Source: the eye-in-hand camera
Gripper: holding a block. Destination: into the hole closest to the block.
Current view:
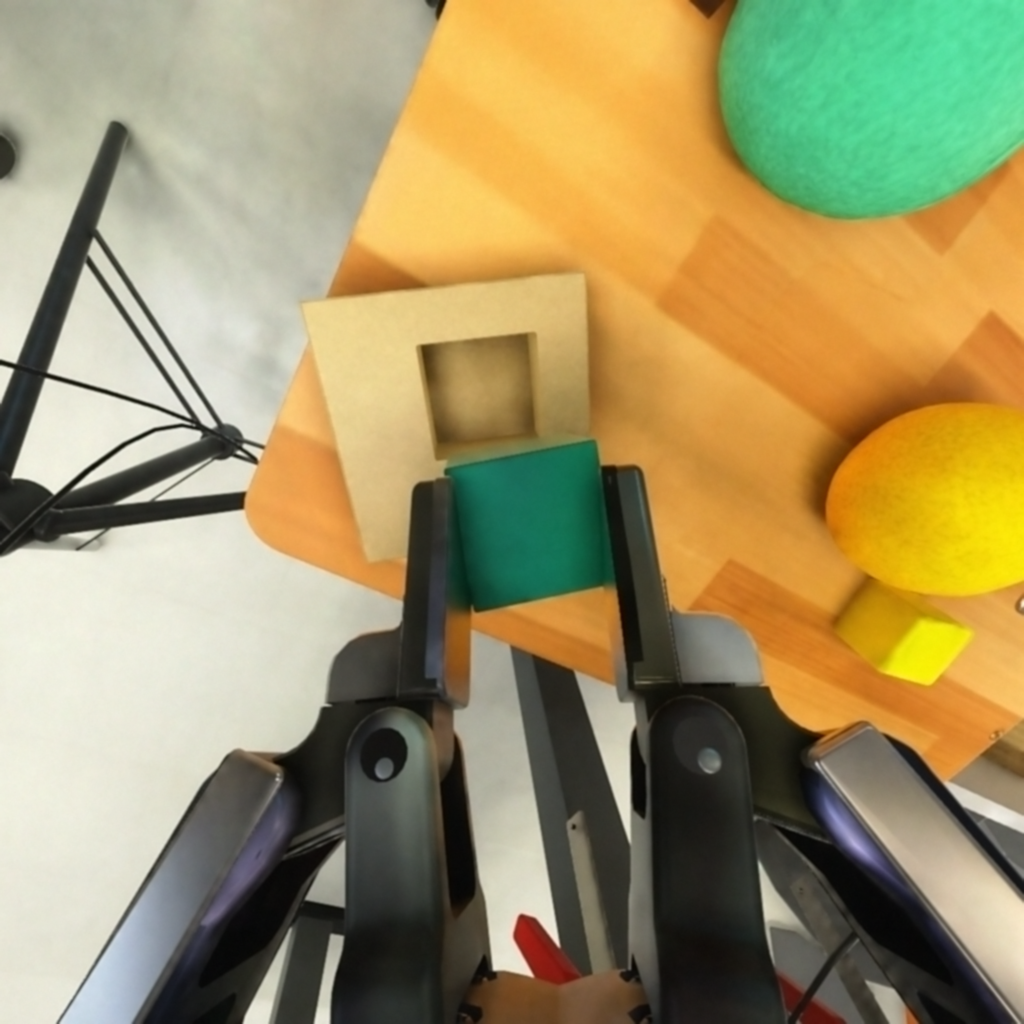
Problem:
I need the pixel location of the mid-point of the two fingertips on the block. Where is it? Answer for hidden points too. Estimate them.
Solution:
(528, 499)

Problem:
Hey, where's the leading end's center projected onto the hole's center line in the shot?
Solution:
(489, 419)

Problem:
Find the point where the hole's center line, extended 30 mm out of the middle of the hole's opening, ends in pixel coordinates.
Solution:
(491, 426)

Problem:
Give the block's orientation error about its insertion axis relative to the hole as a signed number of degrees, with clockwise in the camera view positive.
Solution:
-4°

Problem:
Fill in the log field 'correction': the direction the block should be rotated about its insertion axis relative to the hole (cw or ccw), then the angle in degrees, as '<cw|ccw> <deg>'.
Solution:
cw 4

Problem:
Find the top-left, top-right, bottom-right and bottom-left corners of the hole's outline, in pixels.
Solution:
(415, 344), (536, 331), (544, 447), (435, 461)

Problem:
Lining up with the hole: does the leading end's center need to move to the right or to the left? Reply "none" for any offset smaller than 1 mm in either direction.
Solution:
none

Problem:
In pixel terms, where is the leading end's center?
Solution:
(518, 501)

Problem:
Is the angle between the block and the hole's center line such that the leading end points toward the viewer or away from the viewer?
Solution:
away

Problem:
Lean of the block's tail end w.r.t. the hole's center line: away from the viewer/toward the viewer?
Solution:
toward

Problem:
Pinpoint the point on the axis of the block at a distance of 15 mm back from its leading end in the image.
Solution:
(525, 513)

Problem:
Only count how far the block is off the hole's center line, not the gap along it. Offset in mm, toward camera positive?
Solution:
-21.9 mm

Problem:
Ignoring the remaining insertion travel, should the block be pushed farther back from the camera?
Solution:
No.

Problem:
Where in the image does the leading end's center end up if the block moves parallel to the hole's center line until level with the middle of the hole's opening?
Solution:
(508, 470)

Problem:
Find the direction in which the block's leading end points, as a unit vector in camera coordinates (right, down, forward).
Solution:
[-0.09, -0.20, 0.98]

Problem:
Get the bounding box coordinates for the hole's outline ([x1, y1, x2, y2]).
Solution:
[415, 331, 544, 461]

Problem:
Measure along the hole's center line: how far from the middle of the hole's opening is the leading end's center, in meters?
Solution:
Can't tell exactly from nearly end-on: about 0.0170 to 0.0320 m. A look from the side would help.

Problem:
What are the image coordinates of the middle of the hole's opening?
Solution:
(483, 399)

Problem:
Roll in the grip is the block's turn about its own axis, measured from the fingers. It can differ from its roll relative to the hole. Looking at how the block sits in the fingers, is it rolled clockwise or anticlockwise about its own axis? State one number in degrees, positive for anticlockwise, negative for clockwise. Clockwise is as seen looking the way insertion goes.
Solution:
5
